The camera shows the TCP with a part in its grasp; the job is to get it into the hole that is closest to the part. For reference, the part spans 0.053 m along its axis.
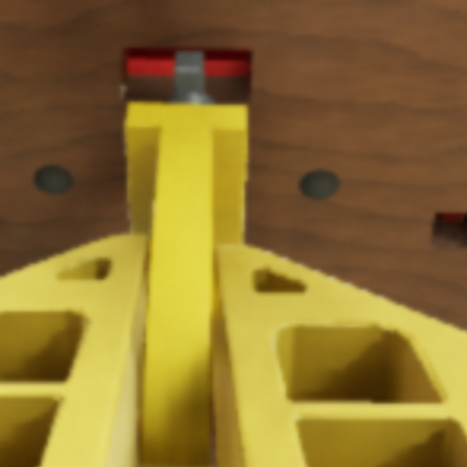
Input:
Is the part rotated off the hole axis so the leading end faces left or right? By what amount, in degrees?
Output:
Right, 1°
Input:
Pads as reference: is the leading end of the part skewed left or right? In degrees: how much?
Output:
Right, 1°
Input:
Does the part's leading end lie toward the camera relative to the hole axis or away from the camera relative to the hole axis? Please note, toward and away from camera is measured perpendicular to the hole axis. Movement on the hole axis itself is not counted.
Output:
Away
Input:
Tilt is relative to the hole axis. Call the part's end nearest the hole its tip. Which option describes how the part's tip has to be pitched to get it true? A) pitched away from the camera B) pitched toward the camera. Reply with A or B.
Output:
A
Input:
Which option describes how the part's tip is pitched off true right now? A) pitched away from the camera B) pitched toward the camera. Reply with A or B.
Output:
B
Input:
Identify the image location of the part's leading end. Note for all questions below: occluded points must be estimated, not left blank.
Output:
[189, 95]
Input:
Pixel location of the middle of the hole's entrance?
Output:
[186, 75]
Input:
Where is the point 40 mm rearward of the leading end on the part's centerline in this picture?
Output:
[180, 365]
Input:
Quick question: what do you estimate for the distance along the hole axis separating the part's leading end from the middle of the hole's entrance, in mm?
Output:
1 mm
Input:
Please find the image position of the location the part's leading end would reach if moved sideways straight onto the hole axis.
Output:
[186, 79]
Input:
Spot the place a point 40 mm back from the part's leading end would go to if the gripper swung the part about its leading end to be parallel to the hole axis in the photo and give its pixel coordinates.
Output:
[187, 354]
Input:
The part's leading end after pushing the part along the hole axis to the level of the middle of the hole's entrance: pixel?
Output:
[189, 90]
